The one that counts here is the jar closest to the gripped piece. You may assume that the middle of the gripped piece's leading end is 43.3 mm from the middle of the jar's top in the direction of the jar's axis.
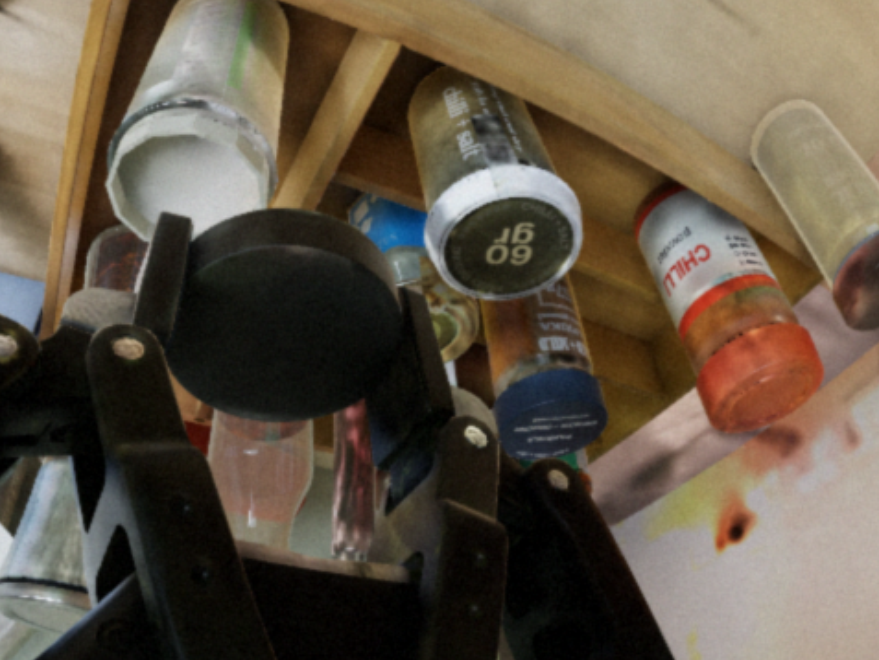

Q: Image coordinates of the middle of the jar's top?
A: [185, 196]
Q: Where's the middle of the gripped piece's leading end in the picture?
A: [281, 306]
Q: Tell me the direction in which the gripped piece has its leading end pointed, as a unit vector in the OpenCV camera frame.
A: [-0.02, -0.67, 0.75]
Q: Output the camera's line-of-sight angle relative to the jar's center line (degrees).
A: 41
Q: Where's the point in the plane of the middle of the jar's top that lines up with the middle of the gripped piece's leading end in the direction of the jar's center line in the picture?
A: [289, 181]
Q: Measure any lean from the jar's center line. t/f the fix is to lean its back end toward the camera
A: false
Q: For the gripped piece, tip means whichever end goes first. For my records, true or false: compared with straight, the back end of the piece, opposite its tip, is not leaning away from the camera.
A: True
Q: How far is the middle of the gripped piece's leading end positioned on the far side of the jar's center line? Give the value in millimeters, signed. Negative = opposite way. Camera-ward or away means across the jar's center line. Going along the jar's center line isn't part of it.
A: -10.6
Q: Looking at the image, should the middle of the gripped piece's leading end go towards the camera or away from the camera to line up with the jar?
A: away
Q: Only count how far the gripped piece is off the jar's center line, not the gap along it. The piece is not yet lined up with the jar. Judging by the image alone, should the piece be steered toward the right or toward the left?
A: Toward the left
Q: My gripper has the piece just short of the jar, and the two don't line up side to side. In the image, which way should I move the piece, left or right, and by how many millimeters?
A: Left, 26.6 mm
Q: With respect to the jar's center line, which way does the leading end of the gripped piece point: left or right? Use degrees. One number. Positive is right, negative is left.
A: -3
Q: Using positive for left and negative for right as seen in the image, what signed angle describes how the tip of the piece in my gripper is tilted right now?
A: 3°
